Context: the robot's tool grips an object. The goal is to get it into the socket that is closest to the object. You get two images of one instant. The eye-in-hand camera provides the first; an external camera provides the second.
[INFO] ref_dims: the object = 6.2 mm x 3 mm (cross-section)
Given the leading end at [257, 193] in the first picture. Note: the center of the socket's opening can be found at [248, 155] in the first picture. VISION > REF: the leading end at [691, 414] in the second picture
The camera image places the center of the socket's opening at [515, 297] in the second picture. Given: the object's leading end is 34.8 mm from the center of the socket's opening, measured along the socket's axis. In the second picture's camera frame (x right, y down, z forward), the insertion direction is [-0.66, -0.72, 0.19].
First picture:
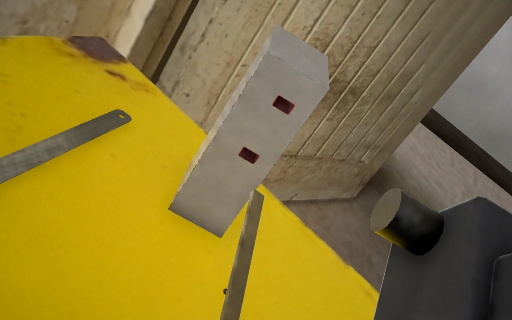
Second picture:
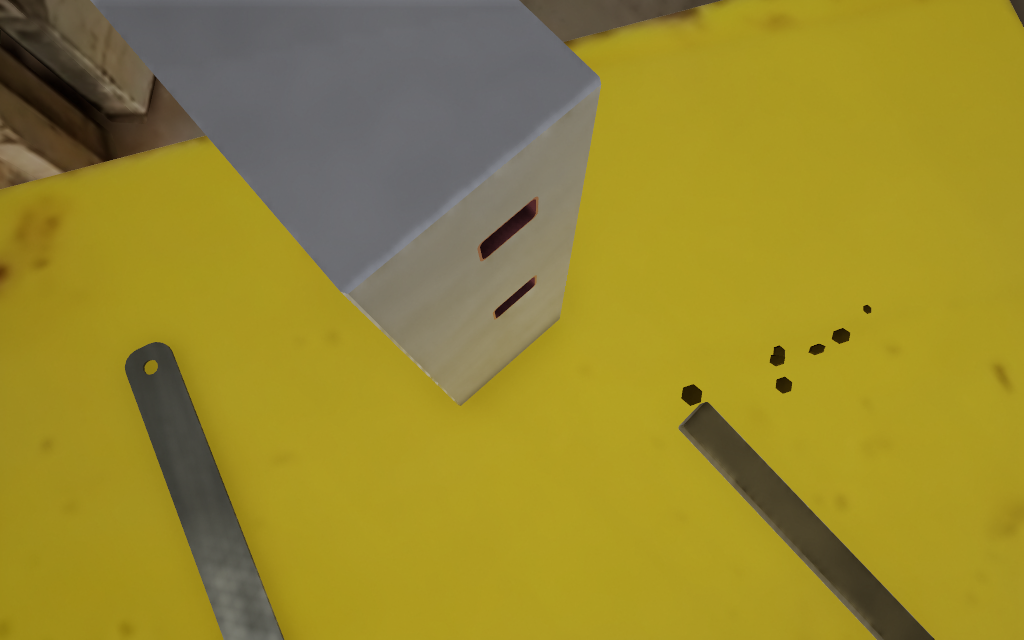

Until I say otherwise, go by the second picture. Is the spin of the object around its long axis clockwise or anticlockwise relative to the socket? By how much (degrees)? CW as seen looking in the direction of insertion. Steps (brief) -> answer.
Across its leading end, its midline runs from [679, 426] to [703, 401]
Matched to the socket, that would run from [678, 427] to [705, 401]
So it's rolled about 9° clockwise
Final answer: Clockwise, 9°

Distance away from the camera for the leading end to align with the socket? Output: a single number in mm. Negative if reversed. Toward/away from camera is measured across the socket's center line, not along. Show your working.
The second picture: leading end at [691, 414], socket at [515, 297]
The first picture: leading end at [257, 193], socket at [248, 155]
Let g be the gap along the axis, d the offset away from the second picture's camera, and s the offset to the right in the second picture
s ≈ 8.4 mm
In the second picture it looks 33.6 mm out along the axis: 0.98 g + 0.21 d - 0.01 s = 33.6
In the first picture it looks 15.8 mm out along the axis: 0.48 g + 0.87 d + 0.09 s = 15.8
Solving: g = 34.8 mm, d = -1.9 mm
Final answer: 1.9

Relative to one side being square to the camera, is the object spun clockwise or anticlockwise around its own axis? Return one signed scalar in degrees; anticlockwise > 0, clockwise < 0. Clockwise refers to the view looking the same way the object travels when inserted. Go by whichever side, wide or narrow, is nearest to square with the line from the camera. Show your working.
Across its leading end, its midline runs from [679, 426] to [703, 401]
Square to the camera, that would run from [677, 426] to [706, 401]
So it's rolled about 22° clockwise
Final answer: -22

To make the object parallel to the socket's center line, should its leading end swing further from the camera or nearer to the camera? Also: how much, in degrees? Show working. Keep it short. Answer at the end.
If it were straight, the object would be seen about 95° from end-on
It's seen about 100° from end-on
Its back end leans 100 - 95 = 5° further from the camera, so its leading end points nearer to the camera
Final answer: Further, 5°

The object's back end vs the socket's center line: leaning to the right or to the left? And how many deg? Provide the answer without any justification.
0°
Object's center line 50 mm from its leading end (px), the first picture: [239, 274]
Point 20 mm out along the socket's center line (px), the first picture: [243, 174]
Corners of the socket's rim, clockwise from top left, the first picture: [244, 146], [259, 155], [253, 164], [238, 155]
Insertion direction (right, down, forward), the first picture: [0.11, -0.47, 0.87]
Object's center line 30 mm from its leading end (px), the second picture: [825, 554]
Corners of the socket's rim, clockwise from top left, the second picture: [494, 310], [534, 275], [534, 285], [496, 318]
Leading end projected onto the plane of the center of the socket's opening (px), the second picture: [548, 263]
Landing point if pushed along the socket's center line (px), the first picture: [265, 157]
